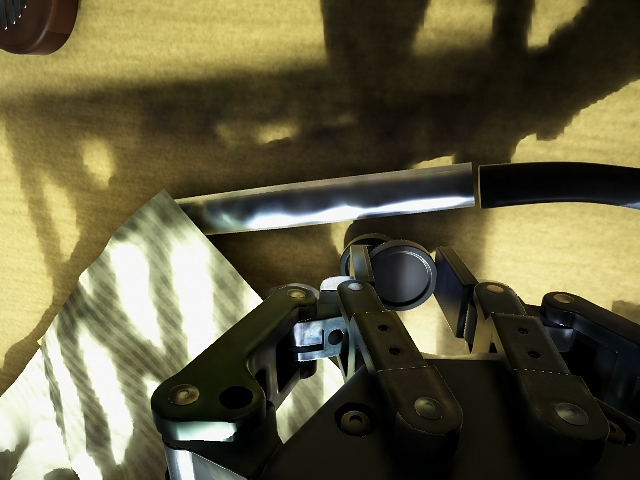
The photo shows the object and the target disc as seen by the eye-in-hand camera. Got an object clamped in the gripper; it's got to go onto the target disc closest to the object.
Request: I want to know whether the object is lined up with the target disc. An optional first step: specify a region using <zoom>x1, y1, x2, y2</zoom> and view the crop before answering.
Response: <zoom>270, 170, 510, 410</zoom>
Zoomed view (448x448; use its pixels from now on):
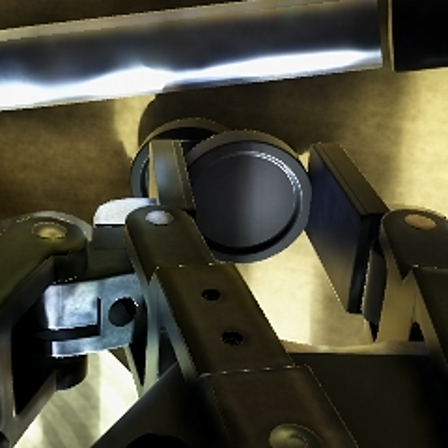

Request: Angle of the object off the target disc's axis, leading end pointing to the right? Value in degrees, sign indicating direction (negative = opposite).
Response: -14

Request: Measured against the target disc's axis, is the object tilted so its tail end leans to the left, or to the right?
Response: right

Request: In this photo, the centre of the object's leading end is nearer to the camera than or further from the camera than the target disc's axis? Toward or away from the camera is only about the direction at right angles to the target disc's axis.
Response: nearer

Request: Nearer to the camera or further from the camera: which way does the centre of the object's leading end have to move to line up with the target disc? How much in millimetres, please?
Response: further, 5 mm
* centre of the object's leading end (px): (238, 191)
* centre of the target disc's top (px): (192, 187)
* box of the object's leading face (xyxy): [170, 129, 306, 249]
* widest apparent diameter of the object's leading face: 137 px
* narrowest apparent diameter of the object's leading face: 119 px
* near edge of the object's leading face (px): (254, 130)
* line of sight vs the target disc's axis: 27°
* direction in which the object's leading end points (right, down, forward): [0.02, -0.38, 0.92]
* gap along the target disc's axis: 6 mm
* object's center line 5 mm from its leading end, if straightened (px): (236, 201)
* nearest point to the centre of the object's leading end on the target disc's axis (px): (188, 197)
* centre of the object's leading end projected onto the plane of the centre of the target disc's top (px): (240, 181)
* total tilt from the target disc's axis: 14°
